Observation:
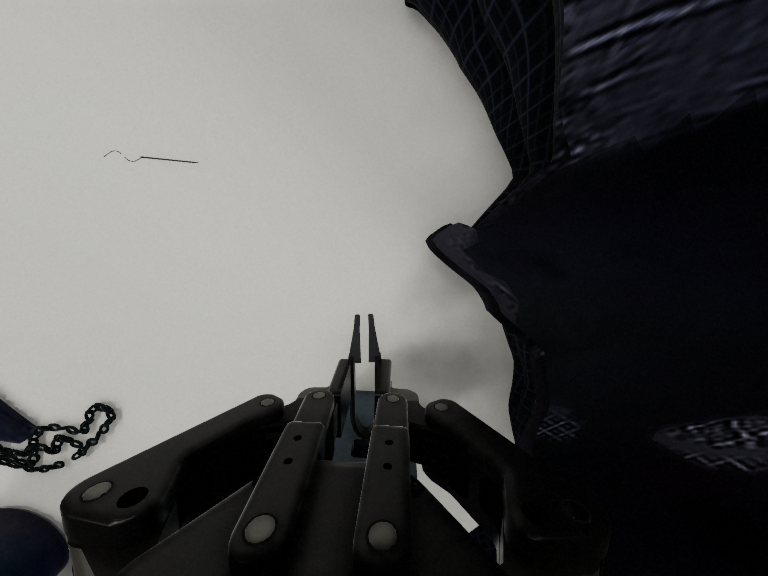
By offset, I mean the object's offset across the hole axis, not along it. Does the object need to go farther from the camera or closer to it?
Closer to the camera, by 7 mm.

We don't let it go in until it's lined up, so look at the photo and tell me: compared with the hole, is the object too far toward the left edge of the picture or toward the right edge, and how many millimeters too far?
Toward the left edge, 3 mm

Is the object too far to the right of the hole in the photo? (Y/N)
N

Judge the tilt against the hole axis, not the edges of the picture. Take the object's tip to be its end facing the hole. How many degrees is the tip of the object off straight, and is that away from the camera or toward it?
4°, away from the camera

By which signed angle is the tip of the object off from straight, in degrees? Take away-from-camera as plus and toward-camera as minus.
+4°

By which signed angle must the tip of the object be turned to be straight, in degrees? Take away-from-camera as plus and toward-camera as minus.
-4°

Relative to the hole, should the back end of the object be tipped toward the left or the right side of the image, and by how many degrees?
Toward the right side, 2 degrees
